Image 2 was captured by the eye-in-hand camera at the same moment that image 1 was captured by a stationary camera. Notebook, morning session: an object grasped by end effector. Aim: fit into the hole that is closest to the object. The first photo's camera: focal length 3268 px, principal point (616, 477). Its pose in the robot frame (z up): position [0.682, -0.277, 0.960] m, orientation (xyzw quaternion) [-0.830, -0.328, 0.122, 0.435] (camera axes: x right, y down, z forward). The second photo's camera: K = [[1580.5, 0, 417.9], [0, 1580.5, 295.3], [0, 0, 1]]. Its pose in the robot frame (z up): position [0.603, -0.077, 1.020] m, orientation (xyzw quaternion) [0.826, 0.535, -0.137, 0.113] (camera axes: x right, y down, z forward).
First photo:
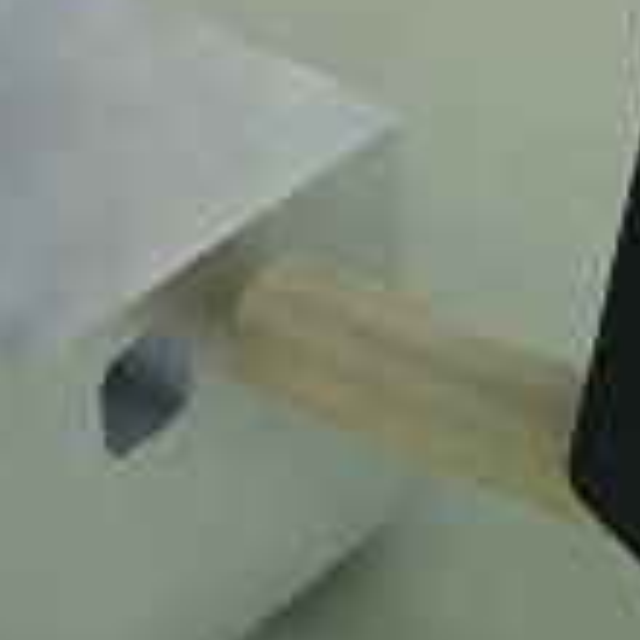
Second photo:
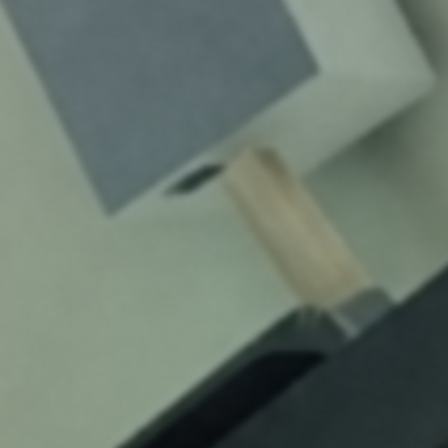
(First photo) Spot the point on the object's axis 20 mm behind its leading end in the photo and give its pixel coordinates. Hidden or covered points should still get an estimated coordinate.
(533, 428)

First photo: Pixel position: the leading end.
(261, 314)

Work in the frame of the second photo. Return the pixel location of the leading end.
(243, 163)

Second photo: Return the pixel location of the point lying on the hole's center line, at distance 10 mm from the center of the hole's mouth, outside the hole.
(229, 248)

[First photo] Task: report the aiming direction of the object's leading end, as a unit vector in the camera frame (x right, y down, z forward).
[-0.87, -0.37, 0.32]

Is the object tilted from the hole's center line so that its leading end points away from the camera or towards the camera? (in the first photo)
towards

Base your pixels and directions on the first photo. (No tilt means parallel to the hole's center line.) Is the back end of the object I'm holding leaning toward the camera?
No.

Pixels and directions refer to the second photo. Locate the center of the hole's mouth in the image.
(194, 180)

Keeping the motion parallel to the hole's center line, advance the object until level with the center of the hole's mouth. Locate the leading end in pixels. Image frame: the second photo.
(235, 147)

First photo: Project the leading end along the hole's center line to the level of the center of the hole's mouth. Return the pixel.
(233, 300)

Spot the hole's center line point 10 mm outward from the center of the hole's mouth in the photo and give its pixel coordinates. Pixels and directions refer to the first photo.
(267, 452)

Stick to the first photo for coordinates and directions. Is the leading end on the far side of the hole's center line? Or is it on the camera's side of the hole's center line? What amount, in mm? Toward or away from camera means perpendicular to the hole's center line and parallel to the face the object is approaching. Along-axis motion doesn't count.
far side, 4.2 mm

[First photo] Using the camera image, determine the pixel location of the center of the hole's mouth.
(146, 388)

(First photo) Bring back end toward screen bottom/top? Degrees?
Toward screen bottom, 4°

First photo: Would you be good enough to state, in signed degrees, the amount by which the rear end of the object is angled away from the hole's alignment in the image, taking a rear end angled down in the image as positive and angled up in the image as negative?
-4°

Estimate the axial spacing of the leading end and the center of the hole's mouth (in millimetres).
2.4 mm

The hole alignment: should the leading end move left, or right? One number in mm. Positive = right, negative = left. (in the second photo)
-6.4

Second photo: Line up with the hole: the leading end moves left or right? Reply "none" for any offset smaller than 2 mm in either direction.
left
